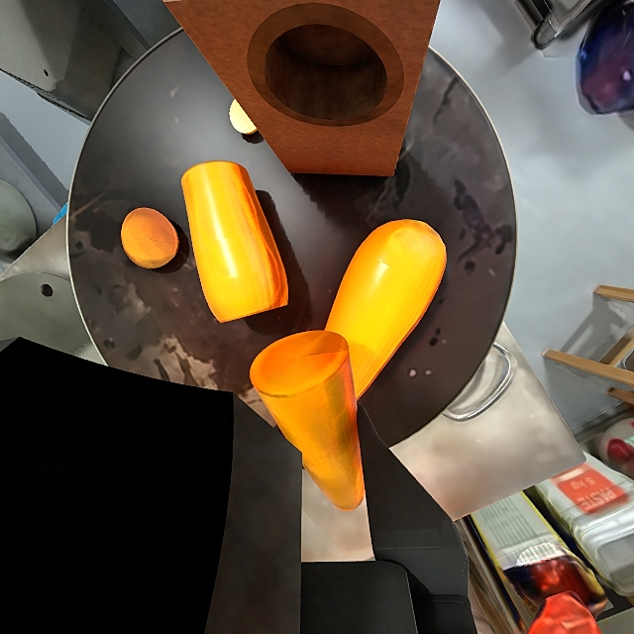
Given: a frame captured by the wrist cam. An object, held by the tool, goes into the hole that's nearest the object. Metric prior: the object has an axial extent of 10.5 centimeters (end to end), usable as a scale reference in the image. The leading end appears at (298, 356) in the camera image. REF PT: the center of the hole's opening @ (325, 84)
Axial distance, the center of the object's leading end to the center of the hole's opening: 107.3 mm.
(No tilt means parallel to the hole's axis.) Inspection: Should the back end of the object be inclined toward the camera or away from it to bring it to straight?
The back end should be inclined 16° toward the camera.

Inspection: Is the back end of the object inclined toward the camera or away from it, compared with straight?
The back end is inclined 16° away from the camera.

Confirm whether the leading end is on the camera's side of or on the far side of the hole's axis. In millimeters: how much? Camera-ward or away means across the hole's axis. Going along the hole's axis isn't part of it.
camera's side, 1 mm

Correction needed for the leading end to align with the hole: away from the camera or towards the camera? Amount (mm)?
away, 1 mm

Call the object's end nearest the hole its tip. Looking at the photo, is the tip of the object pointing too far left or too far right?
It's pointing too far left.

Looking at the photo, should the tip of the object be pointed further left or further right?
It should be pointed further right.
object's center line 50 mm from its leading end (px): (324, 431)
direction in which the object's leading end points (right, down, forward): [-0.25, -0.87, -0.44]
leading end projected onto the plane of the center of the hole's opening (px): (324, 82)
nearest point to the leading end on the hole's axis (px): (300, 356)
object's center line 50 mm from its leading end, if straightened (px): (289, 456)
